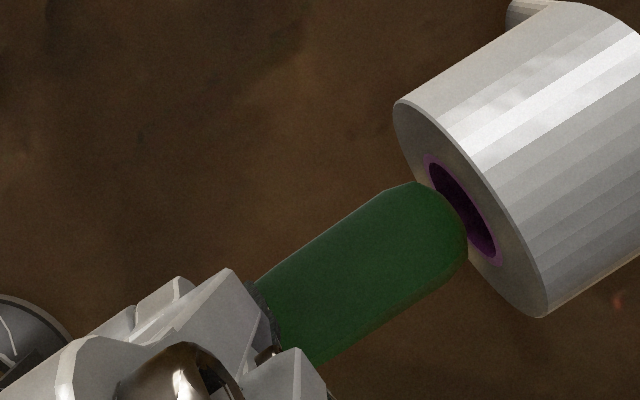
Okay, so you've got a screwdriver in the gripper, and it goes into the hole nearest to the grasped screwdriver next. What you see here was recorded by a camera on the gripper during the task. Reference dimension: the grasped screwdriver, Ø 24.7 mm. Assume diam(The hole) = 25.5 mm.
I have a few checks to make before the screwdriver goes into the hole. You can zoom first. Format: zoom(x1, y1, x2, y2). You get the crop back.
zoom(320, 60, 640, 380)
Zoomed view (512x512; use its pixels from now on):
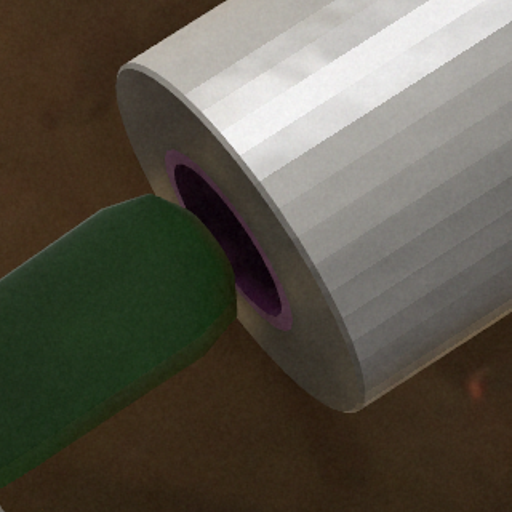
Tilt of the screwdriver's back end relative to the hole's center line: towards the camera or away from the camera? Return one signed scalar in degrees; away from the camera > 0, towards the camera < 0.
0
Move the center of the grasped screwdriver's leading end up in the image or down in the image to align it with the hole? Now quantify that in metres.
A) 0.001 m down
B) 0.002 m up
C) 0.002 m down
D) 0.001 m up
A
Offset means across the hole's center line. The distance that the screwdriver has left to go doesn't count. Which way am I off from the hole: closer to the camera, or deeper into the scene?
Closer to the camera.
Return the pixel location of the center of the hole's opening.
(225, 240)
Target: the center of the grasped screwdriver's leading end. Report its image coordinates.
(210, 244)
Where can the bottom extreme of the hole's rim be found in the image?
(277, 316)
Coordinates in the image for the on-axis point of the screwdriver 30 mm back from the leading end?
(31, 361)
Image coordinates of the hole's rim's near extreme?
(244, 228)
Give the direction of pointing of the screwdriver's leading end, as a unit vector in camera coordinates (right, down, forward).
[0.84, -0.54, 0.03]
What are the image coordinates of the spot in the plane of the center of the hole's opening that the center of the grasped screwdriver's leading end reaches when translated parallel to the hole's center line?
(225, 235)
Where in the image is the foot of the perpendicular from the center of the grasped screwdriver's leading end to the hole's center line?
(210, 249)
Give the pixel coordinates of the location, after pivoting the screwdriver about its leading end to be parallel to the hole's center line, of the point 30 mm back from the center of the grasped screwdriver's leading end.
(29, 359)
